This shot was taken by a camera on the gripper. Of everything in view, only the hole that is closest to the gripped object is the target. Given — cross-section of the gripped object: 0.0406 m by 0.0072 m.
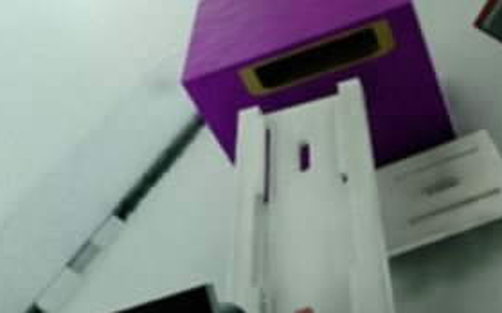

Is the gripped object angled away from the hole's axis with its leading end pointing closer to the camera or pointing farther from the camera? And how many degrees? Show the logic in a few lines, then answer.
Leading end at (300, 101)
50 mm back along its center line: (304, 223)
If it were straight, that would be at (302, 214)
The difference has a component of 8.8 px farther from the camera
At about 2.6 px/mm, that's 8.8 / 2.6 = 3.4 mm
Its back end leans asin(3.4 / 50) = 4° that way, so its leading end points closer to the camera
=> closer, 4°
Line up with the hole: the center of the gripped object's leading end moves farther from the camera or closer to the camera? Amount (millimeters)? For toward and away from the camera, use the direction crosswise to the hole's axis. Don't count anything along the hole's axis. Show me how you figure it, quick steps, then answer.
Leading end at (300, 101), hole at (316, 60)
Gap along the axis ≈ 22.0 mm
Pushed straight in, it lands at (299, 63)
Its miss has a component of 3.0 px farther from the camera
Scale that way ≈ 2.41 px/mm
Offset = 3.0 / 2.41 = 1.2 mm
=> closer, 1.2 mm
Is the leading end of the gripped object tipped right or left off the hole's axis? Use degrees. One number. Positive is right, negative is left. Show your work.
Leading end at (300, 101)
50 mm back along its center line: (304, 223)
If it were straight, that would be at (302, 214)
The difference has a component of 1.4 px right
At about 3.76 px/mm, that's 1.4 / 3.76 = 0.4 mm
Its back end leans asin(0.4 / 50) = 0° that way
=> 0
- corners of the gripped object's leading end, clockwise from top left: (238, 111), (358, 77), (364, 92), (246, 124)
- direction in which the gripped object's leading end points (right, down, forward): [-0.01, -0.68, 0.73]
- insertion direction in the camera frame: [0.00, -0.63, 0.78]
